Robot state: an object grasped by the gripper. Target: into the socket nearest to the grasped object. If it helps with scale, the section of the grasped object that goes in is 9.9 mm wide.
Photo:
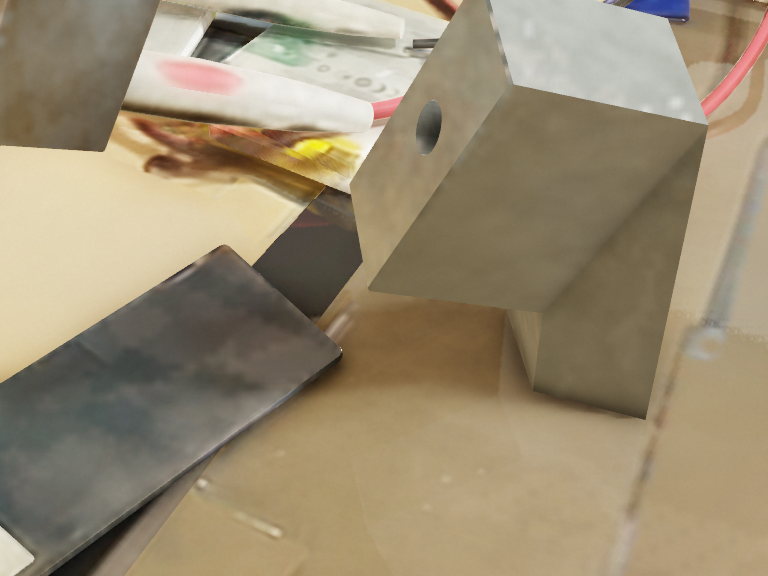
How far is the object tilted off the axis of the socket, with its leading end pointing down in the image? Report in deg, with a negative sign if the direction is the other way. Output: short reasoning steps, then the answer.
Leading end at (364, 117)
30 mm back along its center line: (226, 95)
If it were straight, that would be at (214, 89)
The difference has a component of 4.0 px down in the image
At about 5.61 px/mm, that's 4.0 / 5.61 = 0.7 mm
Its tail end leans asin(0.7 / 30) = 1° that way, so its leading end points up in the image
=> -1
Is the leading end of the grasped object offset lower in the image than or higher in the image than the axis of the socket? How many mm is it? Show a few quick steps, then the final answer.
Leading end at (364, 117), socket at (428, 127)
Gap along the axis ≈ 13.8 mm
Pushed straight in, it lands at (428, 129)
Its miss has a component of 1.6 px down in the image
Scale that way ≈ 5.16 px/mm
Offset = 1.6 / 5.16 = 0.3 mm
=> lower, 0.3 mm
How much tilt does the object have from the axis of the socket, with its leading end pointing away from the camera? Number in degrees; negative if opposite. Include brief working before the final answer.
If it were straight, the object would be seen about 67° from end-on
It's seen about 56° from end-on
Its tail end leans 67 - 56 = 11° closer to the camera, so its leading end points farther from the camera
=> 11
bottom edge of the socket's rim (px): (423, 155)
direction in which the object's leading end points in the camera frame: [0.81, 0.05, 0.59]
